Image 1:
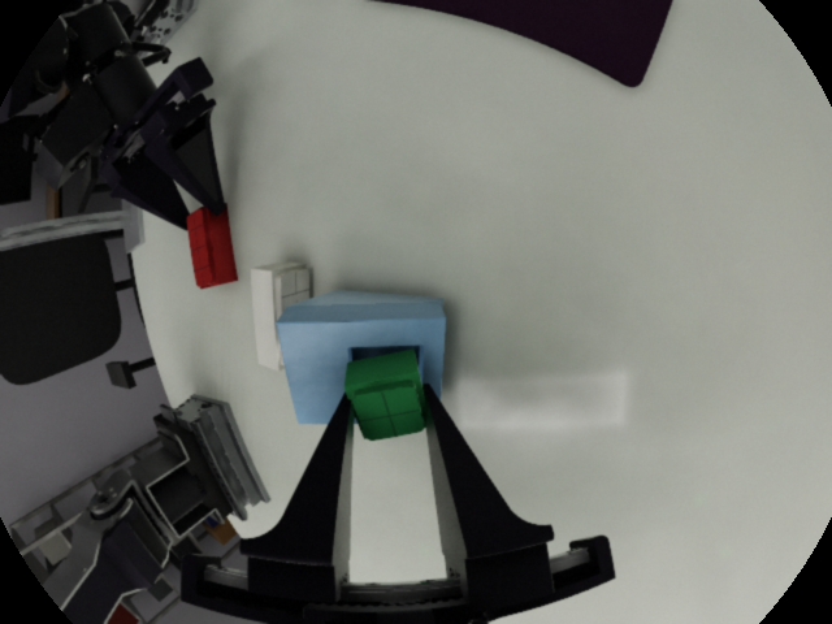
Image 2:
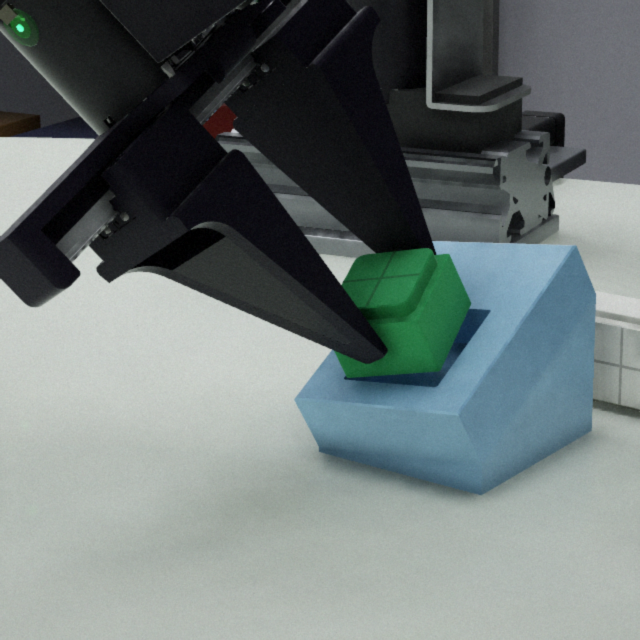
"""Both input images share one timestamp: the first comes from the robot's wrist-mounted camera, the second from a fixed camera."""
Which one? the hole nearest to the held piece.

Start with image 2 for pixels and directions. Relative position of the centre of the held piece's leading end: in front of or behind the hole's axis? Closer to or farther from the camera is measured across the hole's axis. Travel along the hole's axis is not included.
behind
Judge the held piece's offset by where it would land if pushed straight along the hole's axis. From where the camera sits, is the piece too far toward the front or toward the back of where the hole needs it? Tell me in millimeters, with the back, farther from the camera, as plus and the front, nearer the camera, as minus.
+0.9 mm
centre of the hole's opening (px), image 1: [386, 377]
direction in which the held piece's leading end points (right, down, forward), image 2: [0.38, 0.76, 0.52]
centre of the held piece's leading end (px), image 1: [387, 383]
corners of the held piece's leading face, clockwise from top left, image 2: [380, 310], [472, 302], [440, 371], [346, 378]
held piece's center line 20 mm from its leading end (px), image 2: [385, 288]
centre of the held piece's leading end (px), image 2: [409, 340]
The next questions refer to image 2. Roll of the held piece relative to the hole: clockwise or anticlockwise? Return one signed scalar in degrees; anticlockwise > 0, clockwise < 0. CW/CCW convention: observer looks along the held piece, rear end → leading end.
11
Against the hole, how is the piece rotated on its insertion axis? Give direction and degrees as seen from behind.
Anticlockwise 11°
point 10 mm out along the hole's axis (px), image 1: [387, 390]
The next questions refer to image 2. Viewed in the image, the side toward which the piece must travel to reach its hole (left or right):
Right
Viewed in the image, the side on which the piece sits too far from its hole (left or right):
Left
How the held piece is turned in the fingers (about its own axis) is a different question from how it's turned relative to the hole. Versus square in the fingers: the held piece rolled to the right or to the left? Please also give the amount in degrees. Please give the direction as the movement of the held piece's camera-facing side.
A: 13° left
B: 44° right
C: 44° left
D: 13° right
D
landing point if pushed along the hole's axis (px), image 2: [411, 345]
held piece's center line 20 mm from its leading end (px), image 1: [389, 409]
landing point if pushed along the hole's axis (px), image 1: [387, 380]
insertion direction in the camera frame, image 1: [-0.11, -0.39, 0.91]
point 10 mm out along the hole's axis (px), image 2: [405, 319]
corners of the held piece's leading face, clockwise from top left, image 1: [346, 362], [414, 348], [425, 401], [364, 413]
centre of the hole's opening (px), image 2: [417, 344]
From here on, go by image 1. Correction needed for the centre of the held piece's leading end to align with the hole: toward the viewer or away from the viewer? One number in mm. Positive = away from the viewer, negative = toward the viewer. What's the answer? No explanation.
-1.7
